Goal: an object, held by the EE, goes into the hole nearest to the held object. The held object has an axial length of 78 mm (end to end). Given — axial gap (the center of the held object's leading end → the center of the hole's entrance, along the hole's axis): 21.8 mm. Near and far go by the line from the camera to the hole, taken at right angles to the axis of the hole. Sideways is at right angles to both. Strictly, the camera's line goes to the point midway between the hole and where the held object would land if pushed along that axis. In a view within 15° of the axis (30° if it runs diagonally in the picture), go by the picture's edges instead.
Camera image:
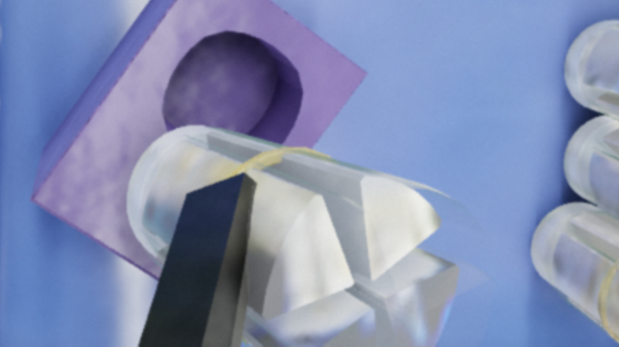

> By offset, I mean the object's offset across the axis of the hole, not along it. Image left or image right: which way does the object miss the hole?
Image left
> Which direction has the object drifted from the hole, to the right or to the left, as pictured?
It has drifted to the left.
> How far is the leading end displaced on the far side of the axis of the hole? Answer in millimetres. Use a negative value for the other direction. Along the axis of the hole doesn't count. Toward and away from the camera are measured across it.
8
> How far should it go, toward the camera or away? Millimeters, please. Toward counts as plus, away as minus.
+8 mm
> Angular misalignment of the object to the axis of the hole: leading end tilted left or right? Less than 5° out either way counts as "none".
left
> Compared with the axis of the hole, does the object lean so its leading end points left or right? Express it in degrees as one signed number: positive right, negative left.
-19
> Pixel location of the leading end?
[188, 192]
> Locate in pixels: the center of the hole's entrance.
[233, 101]
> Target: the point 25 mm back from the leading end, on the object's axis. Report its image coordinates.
[238, 219]
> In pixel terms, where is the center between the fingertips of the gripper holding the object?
[286, 250]
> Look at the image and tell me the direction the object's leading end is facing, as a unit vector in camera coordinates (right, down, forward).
[-0.45, -0.08, 0.89]
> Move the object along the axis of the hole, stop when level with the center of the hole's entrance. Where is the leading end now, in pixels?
[178, 166]
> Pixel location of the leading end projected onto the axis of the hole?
[249, 119]
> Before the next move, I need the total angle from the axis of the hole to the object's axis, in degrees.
20
